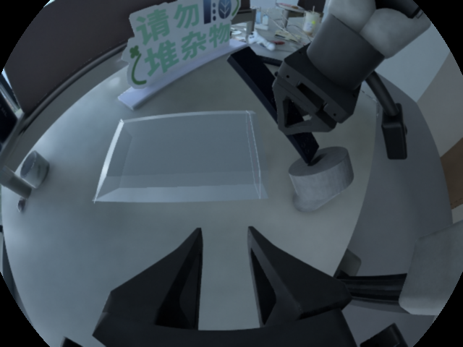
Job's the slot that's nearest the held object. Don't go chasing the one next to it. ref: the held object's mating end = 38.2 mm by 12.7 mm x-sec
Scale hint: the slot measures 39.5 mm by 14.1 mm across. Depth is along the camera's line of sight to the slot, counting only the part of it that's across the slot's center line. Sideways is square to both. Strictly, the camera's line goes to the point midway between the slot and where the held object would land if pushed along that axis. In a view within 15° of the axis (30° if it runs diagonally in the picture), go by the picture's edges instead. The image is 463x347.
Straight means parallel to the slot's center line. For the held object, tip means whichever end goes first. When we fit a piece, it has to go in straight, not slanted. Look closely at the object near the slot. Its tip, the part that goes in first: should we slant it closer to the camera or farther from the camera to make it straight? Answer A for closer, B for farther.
A

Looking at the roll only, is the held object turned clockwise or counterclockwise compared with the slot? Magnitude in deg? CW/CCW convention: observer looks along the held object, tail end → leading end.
6° counterclockwise

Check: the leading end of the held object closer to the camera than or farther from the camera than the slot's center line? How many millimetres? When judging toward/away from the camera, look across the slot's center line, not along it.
Unclear from this view: probably between 1.0 mm farther and 20.0 mm farther. I'd look again from closer, or from another side.

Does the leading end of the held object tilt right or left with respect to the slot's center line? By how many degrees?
9° right

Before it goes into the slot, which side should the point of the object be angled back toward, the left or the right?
It should be angled back toward the left.

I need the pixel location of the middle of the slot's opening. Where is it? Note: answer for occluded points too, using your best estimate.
(317, 159)

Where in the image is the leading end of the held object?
(312, 155)

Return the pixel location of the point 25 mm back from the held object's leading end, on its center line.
(304, 141)

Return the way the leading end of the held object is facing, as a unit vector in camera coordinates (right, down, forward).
[0.64, 0.71, 0.30]

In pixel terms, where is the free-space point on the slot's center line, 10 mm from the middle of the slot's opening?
(315, 153)

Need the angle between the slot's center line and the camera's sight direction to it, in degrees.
71

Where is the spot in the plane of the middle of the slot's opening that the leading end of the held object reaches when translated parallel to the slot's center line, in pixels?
(314, 159)
